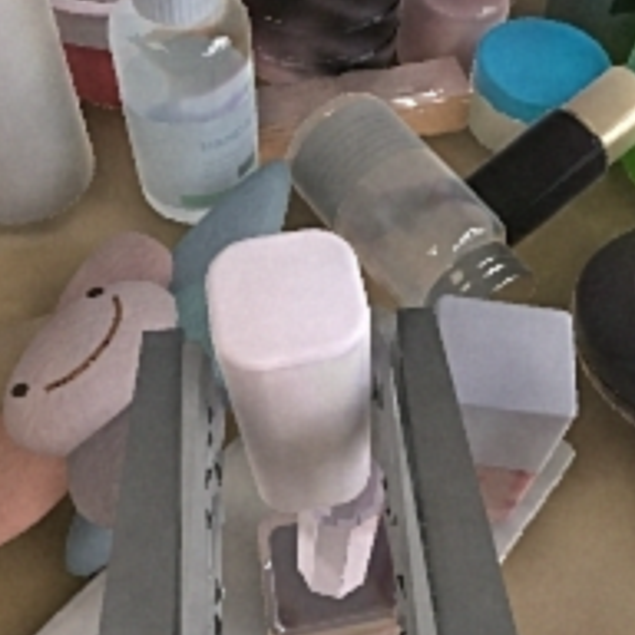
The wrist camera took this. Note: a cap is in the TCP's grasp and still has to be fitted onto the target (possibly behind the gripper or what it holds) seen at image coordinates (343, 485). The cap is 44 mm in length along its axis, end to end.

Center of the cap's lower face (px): x=310, y=454
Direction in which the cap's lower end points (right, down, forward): [0.00, 0.61, 0.79]
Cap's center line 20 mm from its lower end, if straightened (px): x=312, y=390
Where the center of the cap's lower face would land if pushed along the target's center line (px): x=309, y=491
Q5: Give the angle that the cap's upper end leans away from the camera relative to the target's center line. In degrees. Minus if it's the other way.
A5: -1
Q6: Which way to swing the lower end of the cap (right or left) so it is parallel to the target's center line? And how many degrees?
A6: 4 deg left
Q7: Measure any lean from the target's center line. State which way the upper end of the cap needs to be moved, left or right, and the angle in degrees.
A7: Right, 4 degrees
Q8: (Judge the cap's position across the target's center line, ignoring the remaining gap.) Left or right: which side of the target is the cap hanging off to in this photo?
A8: left
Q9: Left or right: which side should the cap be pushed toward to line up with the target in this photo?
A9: right
